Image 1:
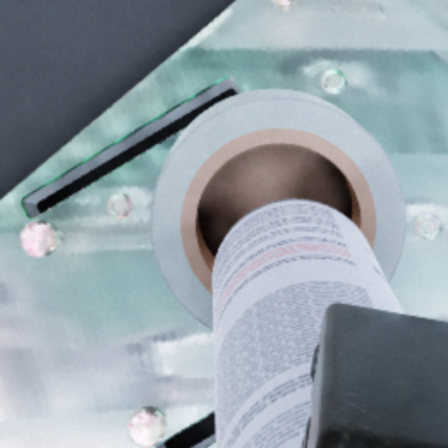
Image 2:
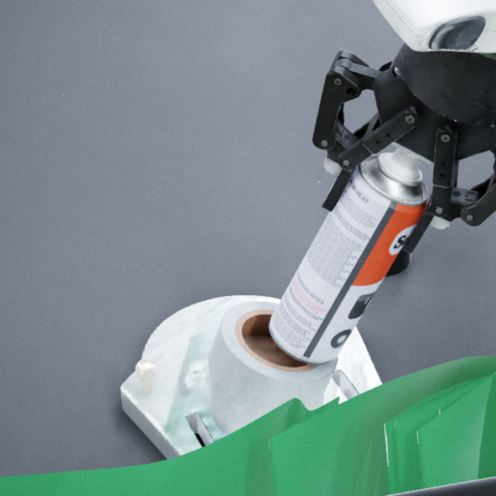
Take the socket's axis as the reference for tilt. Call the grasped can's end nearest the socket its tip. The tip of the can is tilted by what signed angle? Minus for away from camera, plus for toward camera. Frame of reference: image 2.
+2°
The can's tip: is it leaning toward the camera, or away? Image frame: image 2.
toward
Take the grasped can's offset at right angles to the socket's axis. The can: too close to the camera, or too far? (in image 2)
Too far
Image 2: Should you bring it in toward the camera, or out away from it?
In toward the camera
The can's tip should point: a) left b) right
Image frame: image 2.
b
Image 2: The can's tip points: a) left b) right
a
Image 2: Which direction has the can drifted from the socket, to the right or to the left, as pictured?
It has drifted to the right.
